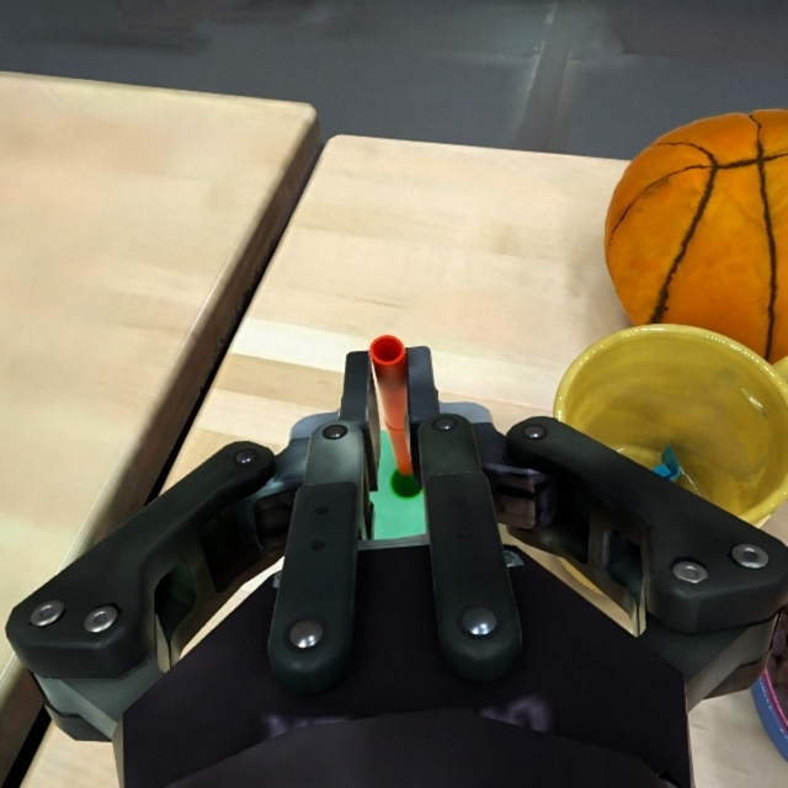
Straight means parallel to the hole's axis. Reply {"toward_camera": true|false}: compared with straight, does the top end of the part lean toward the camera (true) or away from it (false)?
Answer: {"toward_camera": true}

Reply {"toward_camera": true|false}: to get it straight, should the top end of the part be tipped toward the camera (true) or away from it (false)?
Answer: {"toward_camera": false}

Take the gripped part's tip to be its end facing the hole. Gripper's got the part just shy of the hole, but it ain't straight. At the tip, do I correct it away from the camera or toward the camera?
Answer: Toward

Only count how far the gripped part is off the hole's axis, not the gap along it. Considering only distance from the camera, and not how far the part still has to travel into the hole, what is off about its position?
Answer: It is too far from the camera

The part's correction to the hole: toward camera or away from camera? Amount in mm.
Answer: Toward camera, 7.4 mm.

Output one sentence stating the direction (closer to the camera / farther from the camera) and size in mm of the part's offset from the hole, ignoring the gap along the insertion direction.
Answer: The part is 7.4 mm farther from the camera.
